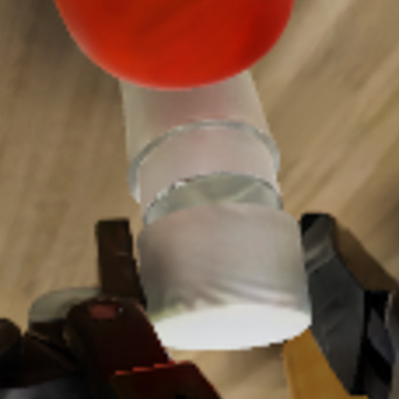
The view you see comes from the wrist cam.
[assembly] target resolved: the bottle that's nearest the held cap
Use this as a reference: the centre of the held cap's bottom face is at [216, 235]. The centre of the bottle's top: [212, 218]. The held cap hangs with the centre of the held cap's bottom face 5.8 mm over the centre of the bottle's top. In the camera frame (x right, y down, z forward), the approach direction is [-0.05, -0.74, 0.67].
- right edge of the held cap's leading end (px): [299, 226]
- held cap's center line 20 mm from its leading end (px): [227, 332]
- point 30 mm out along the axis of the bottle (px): [237, 347]
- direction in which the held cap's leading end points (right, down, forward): [-0.04, -0.89, 0.46]
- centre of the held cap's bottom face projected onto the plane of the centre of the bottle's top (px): [212, 213]
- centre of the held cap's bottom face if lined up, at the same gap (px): [216, 240]
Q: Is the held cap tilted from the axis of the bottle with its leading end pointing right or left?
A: right
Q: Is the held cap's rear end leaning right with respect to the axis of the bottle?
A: no
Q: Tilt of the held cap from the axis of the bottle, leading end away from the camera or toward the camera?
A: toward
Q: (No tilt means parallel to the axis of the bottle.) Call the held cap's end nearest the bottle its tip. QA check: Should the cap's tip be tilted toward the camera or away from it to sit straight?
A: The tip should be tilted 14.1° away from the camera.
